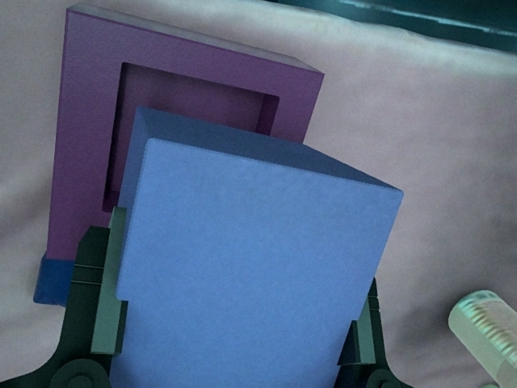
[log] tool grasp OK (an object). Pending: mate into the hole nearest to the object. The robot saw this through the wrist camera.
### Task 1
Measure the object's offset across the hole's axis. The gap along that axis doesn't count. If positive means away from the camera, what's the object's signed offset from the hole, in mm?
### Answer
+10.0 mm
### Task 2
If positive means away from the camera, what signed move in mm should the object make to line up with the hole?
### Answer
-10.0 mm
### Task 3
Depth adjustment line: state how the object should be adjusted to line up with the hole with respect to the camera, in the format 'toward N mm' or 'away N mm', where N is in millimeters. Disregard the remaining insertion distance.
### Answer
toward 10.0 mm
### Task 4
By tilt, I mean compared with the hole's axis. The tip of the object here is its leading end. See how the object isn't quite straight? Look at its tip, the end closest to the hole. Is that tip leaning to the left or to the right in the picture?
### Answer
Left
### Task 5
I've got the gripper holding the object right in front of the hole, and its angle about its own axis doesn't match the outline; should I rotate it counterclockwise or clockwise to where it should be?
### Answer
Rotate it 2° counterclockwise.
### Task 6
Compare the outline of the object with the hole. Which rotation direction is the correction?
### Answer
Counterclockwise
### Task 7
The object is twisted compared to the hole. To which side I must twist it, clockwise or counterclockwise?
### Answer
Counterclockwise
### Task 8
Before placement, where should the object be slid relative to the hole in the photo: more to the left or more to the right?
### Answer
It should be slid more to the left.
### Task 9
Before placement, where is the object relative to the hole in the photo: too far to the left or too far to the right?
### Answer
It's too far to the right.
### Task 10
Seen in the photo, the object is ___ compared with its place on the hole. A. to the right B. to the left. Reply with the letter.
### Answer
A
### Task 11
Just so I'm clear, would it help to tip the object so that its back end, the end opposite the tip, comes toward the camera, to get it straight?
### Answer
No
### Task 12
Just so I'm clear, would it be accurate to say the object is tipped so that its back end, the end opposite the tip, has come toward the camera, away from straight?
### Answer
Yes
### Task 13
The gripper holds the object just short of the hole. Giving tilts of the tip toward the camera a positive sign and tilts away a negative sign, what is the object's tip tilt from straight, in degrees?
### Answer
-9°
